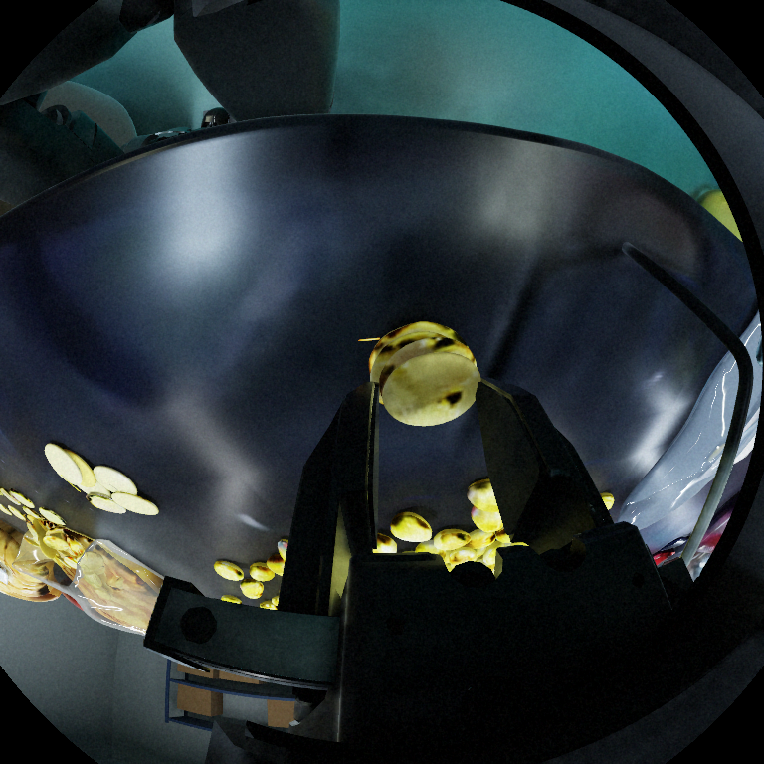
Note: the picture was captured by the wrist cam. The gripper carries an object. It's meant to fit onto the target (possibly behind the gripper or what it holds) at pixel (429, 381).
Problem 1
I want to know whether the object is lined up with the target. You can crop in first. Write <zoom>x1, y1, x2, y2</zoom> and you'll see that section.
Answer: <zoom>350, 290, 520, 460</zoom>
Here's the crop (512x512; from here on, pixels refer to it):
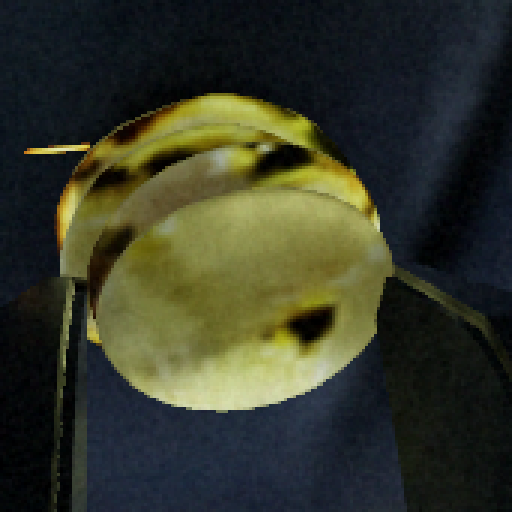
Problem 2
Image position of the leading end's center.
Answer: [244, 295]
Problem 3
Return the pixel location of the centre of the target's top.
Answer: [237, 276]
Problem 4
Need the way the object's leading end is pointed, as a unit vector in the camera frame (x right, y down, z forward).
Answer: [-0.10, -0.70, 0.71]
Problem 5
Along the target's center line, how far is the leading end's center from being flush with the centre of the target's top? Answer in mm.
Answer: 2.8 mm
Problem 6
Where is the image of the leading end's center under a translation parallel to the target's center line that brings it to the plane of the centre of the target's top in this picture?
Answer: [239, 279]
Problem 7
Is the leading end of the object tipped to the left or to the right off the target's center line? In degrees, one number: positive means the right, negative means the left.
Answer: 1
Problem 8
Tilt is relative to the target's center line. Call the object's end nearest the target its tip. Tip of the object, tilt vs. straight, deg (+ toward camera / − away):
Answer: 4°
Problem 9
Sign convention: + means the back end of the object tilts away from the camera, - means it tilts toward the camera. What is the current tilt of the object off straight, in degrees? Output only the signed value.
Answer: +4
